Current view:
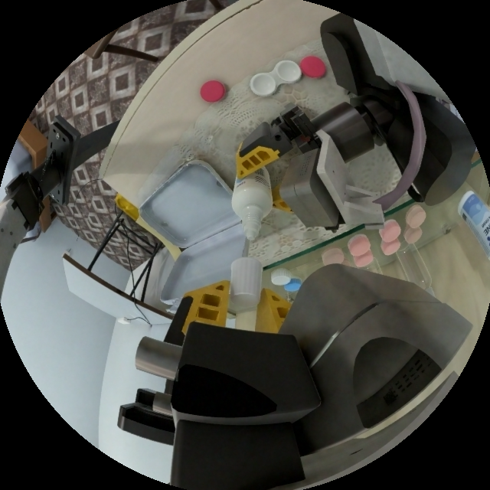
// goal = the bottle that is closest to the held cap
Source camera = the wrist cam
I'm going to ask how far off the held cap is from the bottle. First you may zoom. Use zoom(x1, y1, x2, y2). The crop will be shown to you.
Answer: zoom(200, 220, 300, 320)
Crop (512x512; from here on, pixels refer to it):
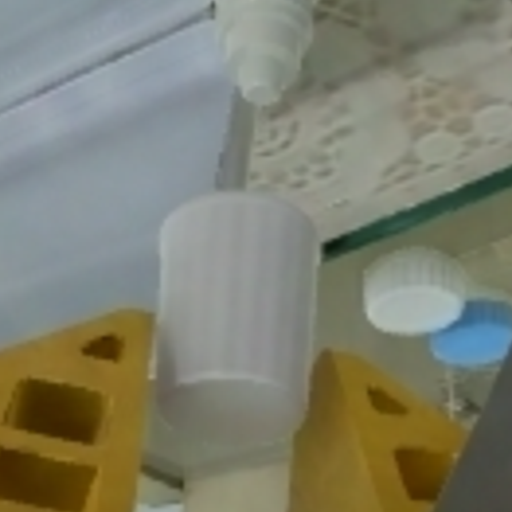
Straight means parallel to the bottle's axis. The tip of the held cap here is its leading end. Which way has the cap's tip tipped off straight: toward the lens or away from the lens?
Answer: Away from the lens, by 6°.
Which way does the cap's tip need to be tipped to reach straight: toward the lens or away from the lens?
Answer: Toward the lens, by 6°.
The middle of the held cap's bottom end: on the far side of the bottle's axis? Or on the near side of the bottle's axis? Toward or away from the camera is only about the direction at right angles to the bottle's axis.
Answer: far side
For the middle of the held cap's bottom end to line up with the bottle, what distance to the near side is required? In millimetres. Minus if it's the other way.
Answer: 3.7
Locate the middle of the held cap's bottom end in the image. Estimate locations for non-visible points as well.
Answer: (240, 243)
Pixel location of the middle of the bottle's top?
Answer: (261, 95)
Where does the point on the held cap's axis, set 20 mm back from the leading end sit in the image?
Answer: (234, 353)
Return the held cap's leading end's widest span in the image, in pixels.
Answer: 162 px
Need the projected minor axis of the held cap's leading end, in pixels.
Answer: 103 px
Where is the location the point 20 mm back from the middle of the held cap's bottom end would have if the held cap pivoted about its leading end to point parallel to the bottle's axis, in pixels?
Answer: (233, 360)
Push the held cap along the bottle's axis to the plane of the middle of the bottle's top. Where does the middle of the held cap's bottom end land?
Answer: (248, 109)
